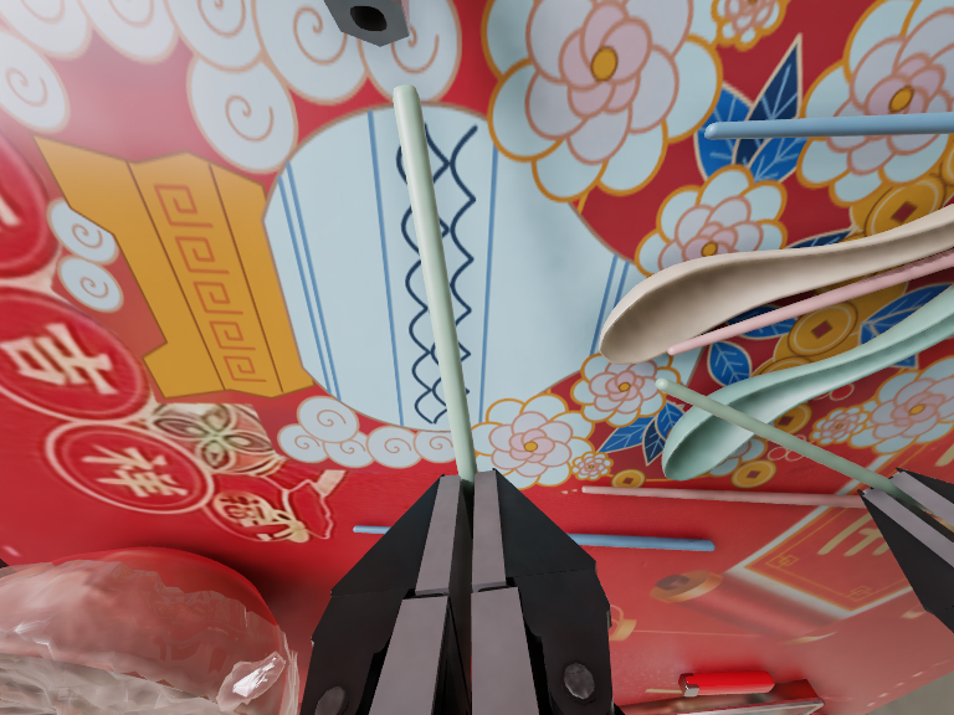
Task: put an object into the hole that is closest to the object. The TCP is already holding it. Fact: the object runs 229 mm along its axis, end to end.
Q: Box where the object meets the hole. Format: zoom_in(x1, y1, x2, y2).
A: zoom_in(300, 0, 570, 270)
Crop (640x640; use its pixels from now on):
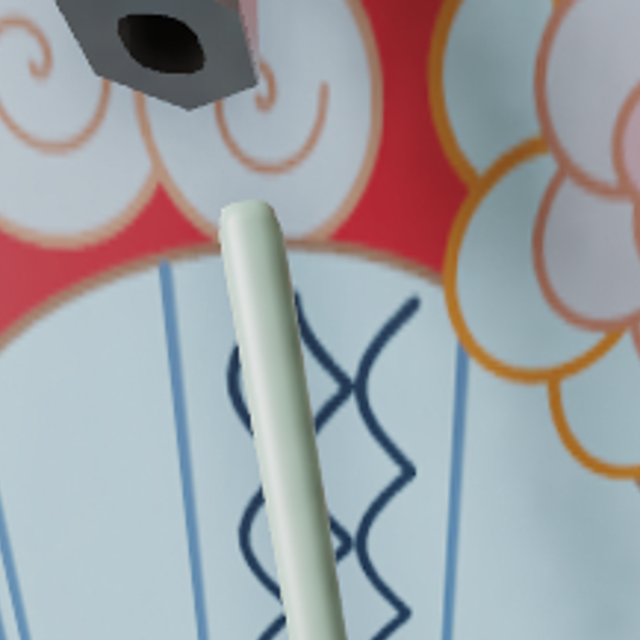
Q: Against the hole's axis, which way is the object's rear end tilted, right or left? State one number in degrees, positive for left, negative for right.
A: -9
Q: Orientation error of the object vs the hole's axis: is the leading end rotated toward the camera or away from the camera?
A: Away
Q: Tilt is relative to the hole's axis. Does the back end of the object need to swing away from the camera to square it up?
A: Yes
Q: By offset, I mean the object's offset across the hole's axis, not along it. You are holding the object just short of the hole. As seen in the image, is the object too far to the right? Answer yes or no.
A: Yes
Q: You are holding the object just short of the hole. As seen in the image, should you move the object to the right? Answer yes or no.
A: No
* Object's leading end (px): [247, 208]
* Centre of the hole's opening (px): [162, 45]
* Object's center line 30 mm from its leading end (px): [302, 541]
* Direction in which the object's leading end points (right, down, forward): [-0.14, -0.97, -0.22]
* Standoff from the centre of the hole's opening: 1.15 cm
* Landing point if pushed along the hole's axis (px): [243, 54]
